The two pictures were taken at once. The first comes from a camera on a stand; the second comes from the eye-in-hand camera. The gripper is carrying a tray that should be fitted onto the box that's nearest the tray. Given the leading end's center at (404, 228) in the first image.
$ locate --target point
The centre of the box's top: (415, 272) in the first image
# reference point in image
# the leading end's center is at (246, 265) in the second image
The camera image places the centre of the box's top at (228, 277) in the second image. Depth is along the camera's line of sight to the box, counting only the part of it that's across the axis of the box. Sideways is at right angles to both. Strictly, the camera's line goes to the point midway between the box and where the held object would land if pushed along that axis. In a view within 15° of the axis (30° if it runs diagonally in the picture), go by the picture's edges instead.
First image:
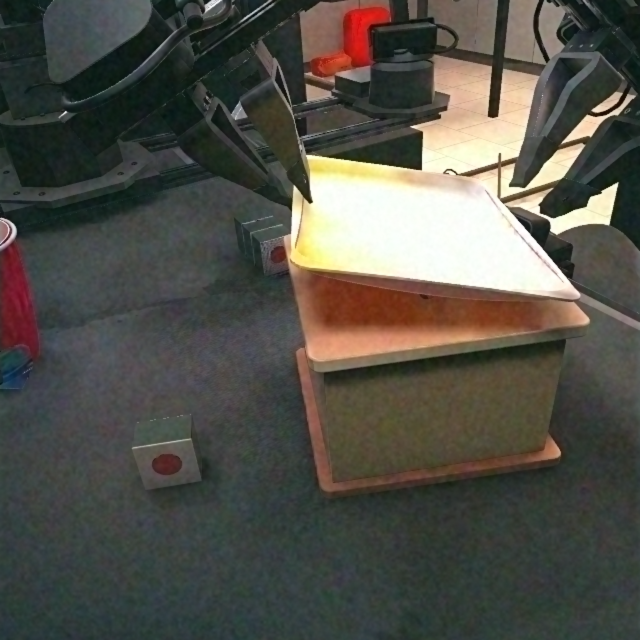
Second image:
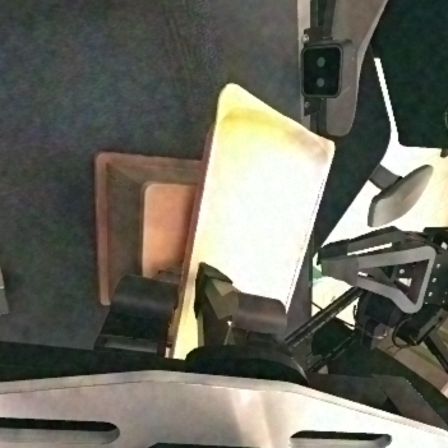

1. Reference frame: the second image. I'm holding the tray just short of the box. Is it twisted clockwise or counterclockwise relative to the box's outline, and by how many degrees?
Clockwise, 7 degrees.
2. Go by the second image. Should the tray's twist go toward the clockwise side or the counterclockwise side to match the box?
counterclockwise
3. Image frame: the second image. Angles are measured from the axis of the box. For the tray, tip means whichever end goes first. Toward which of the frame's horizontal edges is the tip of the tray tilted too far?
Toward the bottom edge
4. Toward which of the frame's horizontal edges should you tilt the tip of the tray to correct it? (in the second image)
Toward the top edge
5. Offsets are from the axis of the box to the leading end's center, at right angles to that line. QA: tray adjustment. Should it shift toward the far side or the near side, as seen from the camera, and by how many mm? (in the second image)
Far side, 13 mm
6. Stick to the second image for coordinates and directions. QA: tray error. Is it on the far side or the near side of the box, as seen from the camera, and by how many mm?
Near side, 13 mm
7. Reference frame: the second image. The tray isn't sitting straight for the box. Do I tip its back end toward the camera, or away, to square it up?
Toward
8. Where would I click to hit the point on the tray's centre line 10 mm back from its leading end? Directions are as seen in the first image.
(408, 212)
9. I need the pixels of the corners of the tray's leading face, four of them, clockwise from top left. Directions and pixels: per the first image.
(299, 172), (471, 195), (563, 313), (296, 281)
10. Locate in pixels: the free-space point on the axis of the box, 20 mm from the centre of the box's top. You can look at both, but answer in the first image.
(416, 242)
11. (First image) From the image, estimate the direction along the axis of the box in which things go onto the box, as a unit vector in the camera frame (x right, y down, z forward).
[0.06, 0.83, 0.55]
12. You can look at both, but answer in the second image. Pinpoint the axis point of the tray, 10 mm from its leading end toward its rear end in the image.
(256, 269)
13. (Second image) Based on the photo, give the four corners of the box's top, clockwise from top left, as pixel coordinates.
(145, 182), (310, 189), (272, 327), (137, 373)
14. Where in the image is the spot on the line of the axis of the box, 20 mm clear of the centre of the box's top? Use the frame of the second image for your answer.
(243, 288)
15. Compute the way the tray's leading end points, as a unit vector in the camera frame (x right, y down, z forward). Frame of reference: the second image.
[-0.76, -0.36, 0.54]
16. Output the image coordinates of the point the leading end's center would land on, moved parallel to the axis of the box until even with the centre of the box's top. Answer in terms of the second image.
(230, 254)
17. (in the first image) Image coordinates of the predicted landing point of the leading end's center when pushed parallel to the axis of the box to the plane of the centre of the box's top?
(404, 256)
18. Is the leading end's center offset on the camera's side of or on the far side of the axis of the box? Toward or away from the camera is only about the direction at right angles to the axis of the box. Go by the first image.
Far side
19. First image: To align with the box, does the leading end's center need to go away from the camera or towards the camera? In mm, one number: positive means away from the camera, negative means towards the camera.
-19
